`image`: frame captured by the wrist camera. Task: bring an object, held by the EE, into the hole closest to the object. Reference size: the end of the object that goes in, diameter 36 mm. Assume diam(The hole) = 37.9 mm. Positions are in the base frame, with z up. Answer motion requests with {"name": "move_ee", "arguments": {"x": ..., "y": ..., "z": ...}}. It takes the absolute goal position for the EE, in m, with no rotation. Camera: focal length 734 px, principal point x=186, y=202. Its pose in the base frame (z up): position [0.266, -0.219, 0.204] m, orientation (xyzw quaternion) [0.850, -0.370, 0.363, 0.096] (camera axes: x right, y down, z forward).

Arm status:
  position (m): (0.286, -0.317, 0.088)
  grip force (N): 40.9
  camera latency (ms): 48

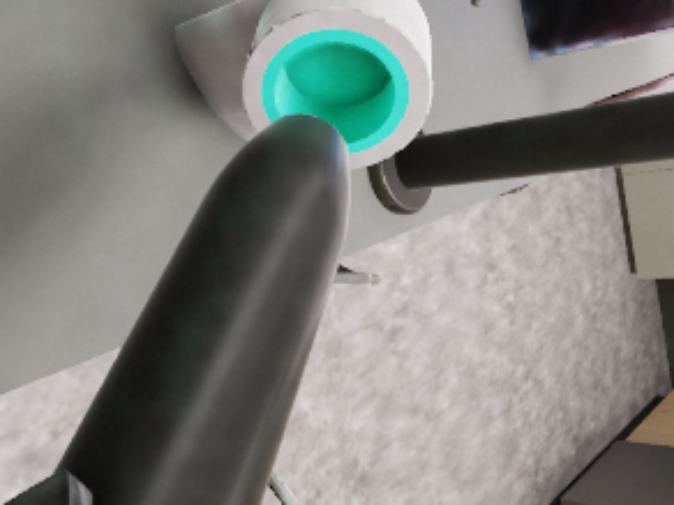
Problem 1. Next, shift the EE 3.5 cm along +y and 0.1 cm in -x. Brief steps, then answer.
Now at (0.286, -0.317, 0.088)
Move by (-0.001, 0.035, 0.000)
x: 0.286 - 0.001 = 0.285
y: -0.317 + 0.035 = -0.282
z: 0.088 + 0.000 = 0.088
Final answer: {"name": "move_ee", "arguments": {"x": 0.285, "y": -0.282, "z": 0.088}}
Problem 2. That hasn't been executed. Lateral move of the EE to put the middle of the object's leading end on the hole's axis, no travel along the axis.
{"name": "move_ee", "arguments": {"x": 0.288, "y": -0.319, "z": 0.093}}
